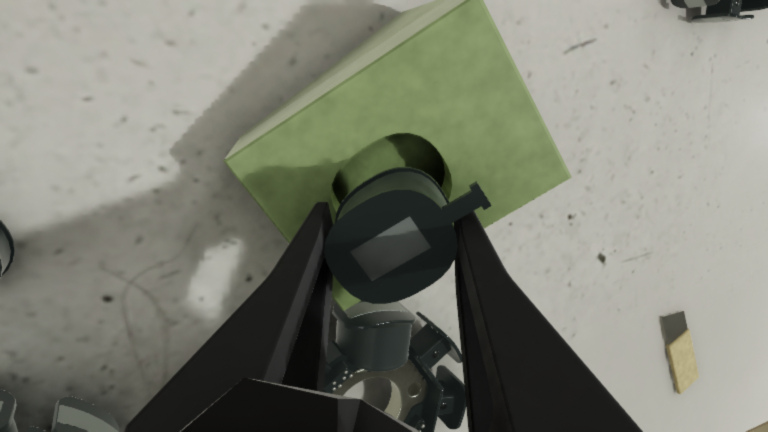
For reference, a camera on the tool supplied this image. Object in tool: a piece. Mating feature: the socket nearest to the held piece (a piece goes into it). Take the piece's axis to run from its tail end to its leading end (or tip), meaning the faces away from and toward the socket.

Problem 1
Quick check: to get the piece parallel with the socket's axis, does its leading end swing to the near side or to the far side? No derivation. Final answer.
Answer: Near side
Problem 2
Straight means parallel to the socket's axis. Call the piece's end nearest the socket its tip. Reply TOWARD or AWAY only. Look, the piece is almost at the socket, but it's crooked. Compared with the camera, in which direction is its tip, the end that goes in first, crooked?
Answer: AWAY
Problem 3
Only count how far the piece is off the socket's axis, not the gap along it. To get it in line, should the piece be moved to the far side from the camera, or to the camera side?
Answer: To the camera side, 4.0 mm.
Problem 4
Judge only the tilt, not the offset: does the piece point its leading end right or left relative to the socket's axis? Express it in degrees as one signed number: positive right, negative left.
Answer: 7
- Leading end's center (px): [393, 219]
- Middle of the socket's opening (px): [391, 190]
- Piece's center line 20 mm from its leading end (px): [390, 249]
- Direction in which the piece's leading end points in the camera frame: [0.06, -0.36, 0.93]
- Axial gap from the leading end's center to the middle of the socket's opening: 12.9 mm
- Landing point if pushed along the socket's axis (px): [389, 203]
